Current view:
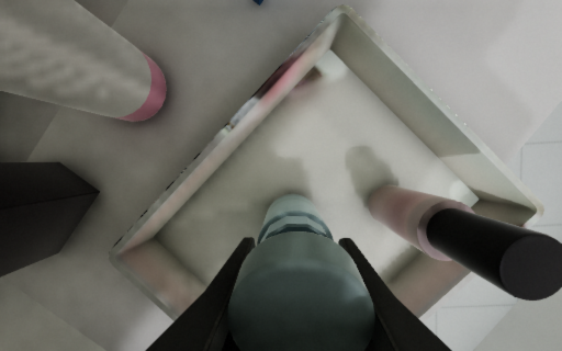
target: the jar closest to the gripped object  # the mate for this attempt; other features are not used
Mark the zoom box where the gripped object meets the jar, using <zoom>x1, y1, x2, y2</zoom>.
<zoom>190, 111, 430, 351</zoom>
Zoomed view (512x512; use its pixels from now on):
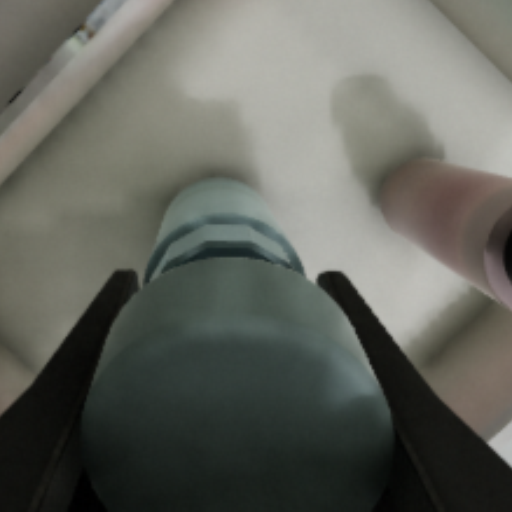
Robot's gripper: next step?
Tilt the gripped object's tail end 2.0° right and 9.7° toward the camera, pivoting on its leading end. Shift the gripped object 2.2 mm away from the camera. Then slide it straight on.
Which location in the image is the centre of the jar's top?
(227, 323)
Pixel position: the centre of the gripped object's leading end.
(230, 367)
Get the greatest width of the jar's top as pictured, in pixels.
171
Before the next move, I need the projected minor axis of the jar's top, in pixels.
163
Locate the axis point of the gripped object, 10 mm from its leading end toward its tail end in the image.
(233, 418)
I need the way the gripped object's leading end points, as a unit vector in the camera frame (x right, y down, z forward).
[0.04, -0.25, 0.97]
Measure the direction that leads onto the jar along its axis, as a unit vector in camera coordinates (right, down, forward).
[0.02, -0.08, 1.00]
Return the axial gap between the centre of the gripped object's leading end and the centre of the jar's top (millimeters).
19.2
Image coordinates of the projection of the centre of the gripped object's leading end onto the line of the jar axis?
(233, 380)
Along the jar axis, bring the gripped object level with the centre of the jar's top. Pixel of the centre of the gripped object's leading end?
(225, 313)
